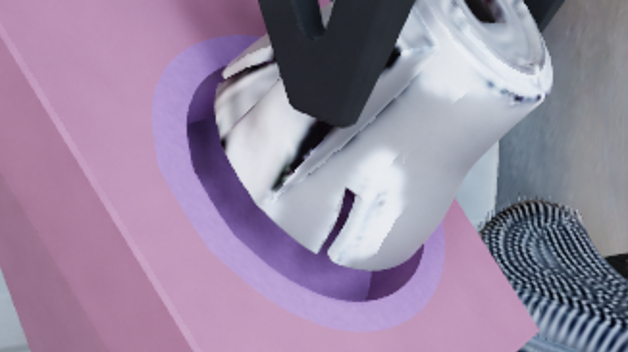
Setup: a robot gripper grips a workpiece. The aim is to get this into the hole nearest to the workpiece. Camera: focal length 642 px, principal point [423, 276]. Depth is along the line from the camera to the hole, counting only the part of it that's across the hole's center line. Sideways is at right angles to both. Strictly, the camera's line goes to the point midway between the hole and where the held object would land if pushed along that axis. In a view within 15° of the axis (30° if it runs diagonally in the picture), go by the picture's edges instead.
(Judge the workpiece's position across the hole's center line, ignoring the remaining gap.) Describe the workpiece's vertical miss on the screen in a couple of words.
Too far up
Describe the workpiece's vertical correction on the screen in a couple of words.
Move it down
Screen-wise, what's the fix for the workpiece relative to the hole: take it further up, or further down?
Take it further down on the screen.
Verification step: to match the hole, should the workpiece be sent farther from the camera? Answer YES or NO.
NO
